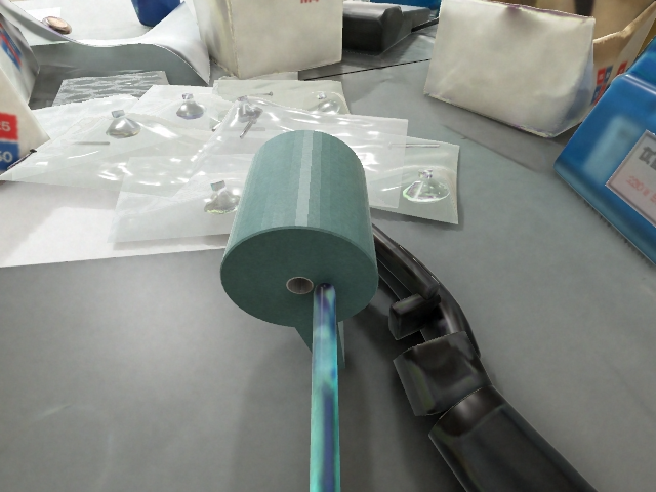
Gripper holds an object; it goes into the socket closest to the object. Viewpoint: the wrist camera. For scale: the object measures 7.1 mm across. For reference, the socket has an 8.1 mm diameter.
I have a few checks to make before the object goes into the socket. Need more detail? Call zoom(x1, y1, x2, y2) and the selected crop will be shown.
zoom(270, 250, 380, 360)
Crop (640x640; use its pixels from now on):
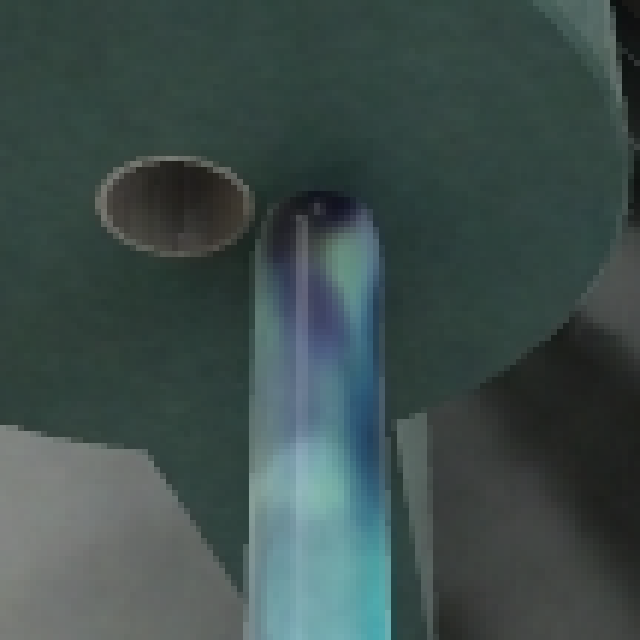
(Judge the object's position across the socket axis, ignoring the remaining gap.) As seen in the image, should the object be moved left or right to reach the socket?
Left
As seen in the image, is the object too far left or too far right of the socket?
Too far right
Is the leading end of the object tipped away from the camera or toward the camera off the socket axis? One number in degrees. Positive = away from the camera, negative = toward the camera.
-6
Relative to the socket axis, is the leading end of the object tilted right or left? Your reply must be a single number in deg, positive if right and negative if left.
-1
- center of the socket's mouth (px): (175, 207)
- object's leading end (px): (317, 215)
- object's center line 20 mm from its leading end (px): (318, 551)
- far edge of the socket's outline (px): (175, 251)
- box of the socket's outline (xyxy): [103, 160, 247, 251]
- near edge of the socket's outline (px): (175, 160)
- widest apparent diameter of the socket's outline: 143 px
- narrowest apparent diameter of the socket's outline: 89 px
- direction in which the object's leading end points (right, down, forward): [-0.01, -0.78, 0.63]
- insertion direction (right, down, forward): [0.00, -0.71, 0.71]
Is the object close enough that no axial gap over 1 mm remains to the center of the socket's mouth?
yes
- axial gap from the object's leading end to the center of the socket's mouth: 0.6 mm
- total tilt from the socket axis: 6 degrees
